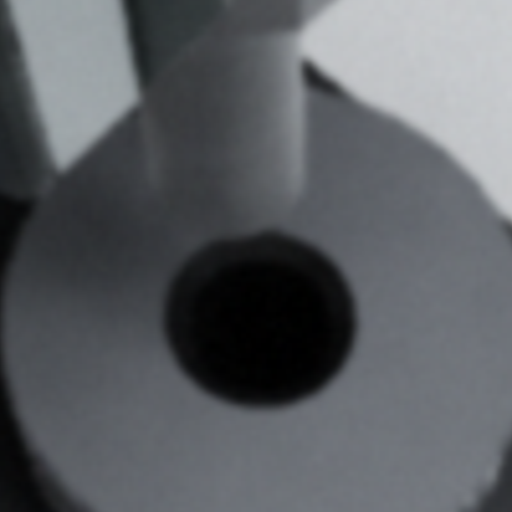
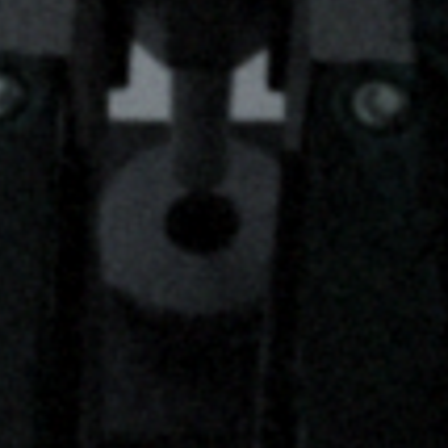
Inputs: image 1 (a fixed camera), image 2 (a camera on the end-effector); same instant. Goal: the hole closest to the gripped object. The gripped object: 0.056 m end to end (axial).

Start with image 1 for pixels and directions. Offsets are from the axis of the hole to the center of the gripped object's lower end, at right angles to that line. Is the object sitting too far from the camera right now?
Yes
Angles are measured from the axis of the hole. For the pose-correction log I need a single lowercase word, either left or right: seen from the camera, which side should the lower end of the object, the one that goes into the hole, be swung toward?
left
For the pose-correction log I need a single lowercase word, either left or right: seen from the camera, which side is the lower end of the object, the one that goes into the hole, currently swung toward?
right
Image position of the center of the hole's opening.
(259, 318)
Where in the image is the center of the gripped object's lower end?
(227, 178)
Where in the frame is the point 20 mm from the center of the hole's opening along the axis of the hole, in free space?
(266, 137)
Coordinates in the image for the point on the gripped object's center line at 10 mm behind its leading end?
(217, 69)
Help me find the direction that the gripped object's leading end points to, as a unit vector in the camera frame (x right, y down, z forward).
[0.22, 0.39, 0.90]
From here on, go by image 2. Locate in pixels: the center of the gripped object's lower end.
(199, 172)
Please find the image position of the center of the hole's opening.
(202, 222)
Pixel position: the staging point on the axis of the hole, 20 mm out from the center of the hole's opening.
(200, 113)
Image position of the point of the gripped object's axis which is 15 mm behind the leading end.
(201, 85)
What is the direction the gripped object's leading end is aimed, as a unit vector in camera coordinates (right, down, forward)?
[0.00, 0.64, 0.77]
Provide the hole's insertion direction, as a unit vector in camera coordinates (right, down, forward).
[0.02, 0.66, 0.75]
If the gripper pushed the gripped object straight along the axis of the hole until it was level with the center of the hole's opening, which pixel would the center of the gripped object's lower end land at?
(200, 237)
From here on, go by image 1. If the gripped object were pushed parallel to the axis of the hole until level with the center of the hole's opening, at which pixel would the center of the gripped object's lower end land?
(228, 286)
